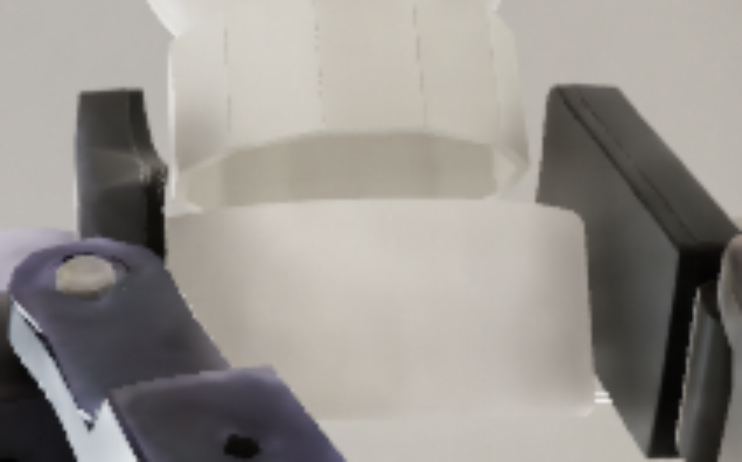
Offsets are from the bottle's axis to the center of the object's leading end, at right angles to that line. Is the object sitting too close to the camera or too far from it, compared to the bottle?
Too close
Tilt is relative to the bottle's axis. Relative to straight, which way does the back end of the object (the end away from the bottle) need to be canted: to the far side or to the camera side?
Camera side
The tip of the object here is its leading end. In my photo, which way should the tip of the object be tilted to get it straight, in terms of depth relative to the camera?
Away from the camera
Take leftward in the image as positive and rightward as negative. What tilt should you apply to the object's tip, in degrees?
2°
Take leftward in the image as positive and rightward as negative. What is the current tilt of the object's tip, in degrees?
-2°
